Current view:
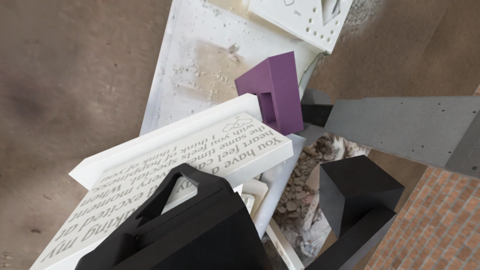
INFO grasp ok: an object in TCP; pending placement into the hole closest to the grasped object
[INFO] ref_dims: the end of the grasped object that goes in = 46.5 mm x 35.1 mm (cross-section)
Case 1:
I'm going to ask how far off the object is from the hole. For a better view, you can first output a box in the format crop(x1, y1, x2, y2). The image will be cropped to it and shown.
crop(170, 50, 290, 170)
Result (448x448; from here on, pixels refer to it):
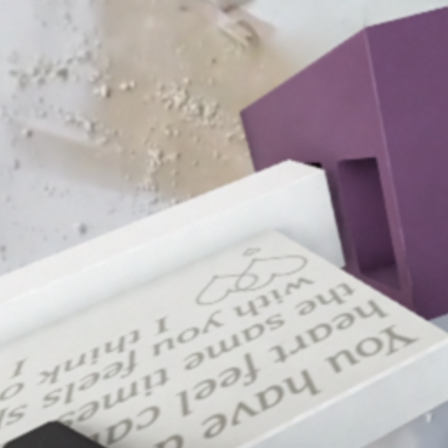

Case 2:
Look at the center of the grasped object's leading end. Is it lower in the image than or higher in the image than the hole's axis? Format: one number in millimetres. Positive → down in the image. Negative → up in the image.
-0.9

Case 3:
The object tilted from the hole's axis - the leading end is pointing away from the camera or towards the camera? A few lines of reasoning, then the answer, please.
If it were straight, the object would be seen about 73° from end-on
It's seen about 68° from end-on
Its back end leans 73 - 68 = 5° towards the camera, so its leading end points away from the camera
So: away

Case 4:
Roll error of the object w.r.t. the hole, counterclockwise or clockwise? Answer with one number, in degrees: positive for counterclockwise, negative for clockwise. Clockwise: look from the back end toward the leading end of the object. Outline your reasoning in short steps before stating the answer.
Across its leading end, its midline runs from (306, 163) to (328, 255)
Matched to the hole, that would run from (302, 163) to (332, 257)
So it's rolled about 11° clockwise
So: -11

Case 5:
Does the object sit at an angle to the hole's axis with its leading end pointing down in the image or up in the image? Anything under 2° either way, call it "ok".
up

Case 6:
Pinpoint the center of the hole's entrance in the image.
(319, 213)

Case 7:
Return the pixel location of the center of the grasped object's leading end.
(317, 211)

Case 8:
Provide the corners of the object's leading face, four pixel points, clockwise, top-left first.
(289, 158), (325, 169), (346, 266), (311, 246)

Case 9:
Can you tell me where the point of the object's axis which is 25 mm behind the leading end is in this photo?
(270, 232)

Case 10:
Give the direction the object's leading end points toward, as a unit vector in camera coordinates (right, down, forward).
[0.89, -0.42, 0.21]

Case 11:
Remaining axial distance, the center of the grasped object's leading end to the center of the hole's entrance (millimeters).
5.8 mm

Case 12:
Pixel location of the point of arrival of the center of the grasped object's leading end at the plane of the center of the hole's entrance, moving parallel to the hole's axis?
(329, 208)
